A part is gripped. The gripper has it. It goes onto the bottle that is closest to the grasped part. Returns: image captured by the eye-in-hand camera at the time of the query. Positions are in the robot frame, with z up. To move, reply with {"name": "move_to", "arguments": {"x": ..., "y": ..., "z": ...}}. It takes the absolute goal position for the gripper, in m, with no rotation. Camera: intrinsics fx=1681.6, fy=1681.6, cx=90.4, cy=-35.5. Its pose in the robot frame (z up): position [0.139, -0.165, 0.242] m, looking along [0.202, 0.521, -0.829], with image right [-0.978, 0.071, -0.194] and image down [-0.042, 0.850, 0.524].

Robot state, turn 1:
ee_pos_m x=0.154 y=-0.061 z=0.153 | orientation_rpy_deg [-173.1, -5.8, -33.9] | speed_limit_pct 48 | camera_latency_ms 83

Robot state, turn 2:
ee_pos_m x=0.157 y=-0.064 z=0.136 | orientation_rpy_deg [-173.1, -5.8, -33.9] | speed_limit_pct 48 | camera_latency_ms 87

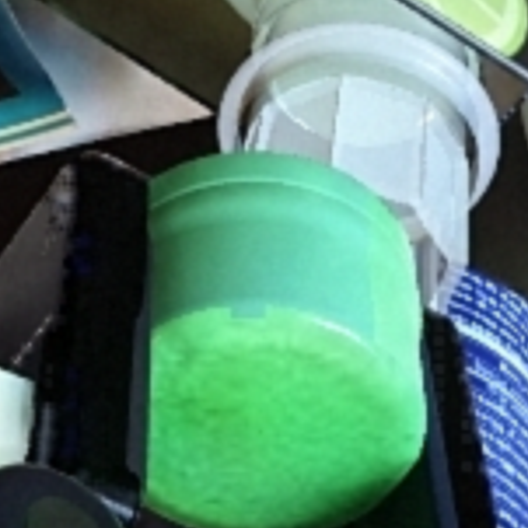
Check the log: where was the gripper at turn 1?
x=0.154 y=-0.061 z=0.153
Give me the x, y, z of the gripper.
x=0.157 y=-0.064 z=0.136
